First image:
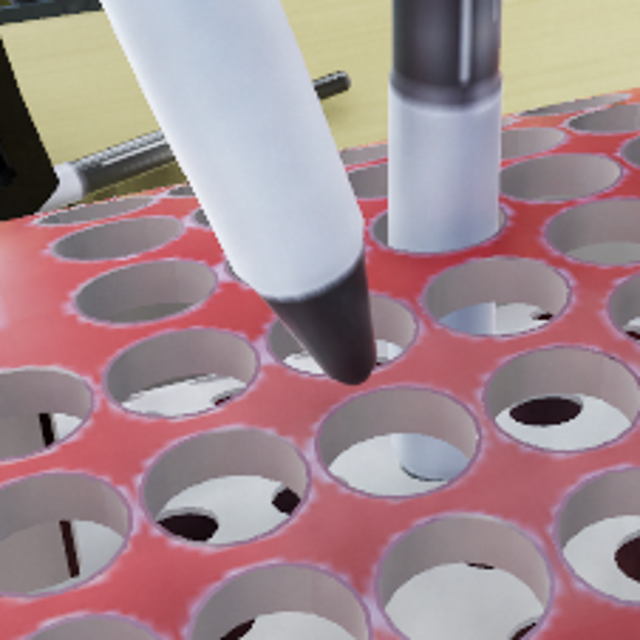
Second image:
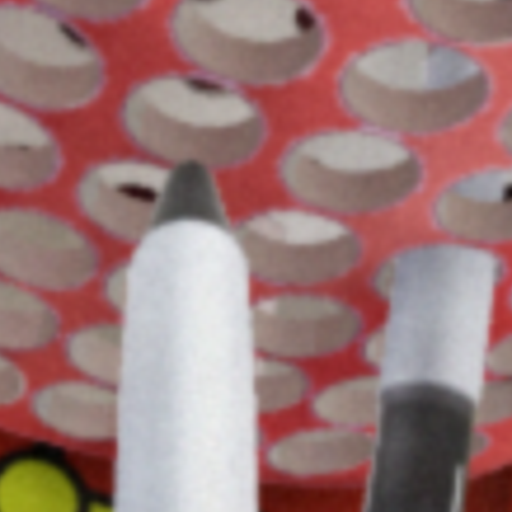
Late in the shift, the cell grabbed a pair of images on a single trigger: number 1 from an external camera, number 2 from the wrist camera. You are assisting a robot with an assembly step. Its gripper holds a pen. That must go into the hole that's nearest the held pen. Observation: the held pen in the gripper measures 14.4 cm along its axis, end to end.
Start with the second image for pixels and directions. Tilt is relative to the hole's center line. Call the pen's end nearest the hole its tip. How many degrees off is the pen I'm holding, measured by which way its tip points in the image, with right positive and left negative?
-7.0°
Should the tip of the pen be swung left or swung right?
It should be swung right.
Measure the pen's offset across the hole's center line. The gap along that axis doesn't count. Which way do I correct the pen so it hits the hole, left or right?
left
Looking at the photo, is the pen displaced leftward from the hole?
No
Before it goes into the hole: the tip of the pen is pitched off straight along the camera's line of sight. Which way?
Away from the lens
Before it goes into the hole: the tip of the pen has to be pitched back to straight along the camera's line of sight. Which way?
Toward the lens
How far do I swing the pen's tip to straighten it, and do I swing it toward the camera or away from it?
13.9°, toward the camera
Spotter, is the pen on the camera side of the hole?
Yes
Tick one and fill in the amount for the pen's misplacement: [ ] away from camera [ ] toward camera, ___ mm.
Toward camera, 3.2 mm
